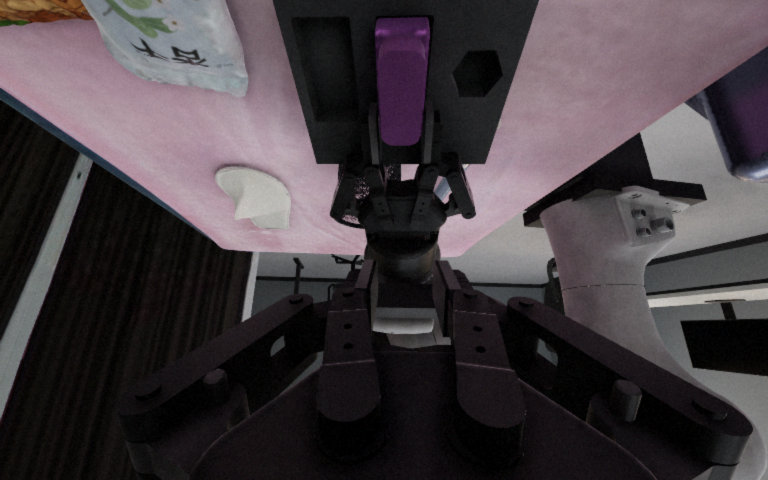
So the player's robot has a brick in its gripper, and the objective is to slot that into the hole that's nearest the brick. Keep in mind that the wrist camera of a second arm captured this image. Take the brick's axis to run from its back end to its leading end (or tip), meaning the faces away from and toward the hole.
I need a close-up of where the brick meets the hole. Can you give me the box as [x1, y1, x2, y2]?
[330, 0, 520, 190]
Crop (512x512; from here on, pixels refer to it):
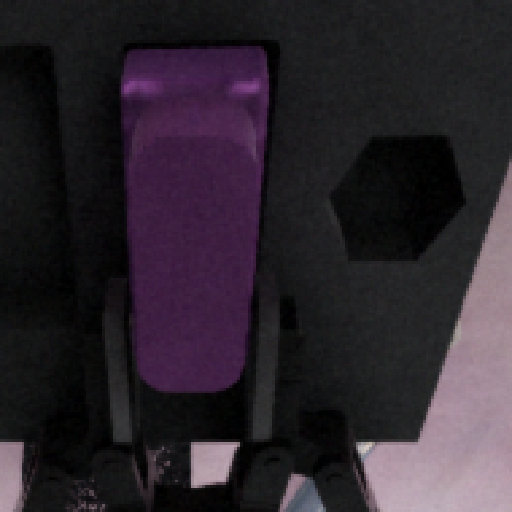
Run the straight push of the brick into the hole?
Yes. It's lined up and straight, so guide it straight in.
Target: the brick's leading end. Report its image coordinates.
(193, 201)
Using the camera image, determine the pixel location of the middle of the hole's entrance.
(195, 204)
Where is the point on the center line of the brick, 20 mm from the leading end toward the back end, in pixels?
(192, 243)
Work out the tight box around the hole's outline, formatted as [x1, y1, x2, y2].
[118, 40, 281, 327]
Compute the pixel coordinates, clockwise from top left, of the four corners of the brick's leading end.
(125, 49), (266, 45), (246, 320), (137, 320)
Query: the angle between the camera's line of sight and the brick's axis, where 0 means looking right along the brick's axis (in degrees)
24
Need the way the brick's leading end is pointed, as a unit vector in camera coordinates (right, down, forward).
[0.04, -0.81, 0.59]
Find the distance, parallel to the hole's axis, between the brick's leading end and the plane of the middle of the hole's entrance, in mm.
1.5 mm
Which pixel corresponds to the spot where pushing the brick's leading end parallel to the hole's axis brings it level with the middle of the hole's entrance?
(193, 198)
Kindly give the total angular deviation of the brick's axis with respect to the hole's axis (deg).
2
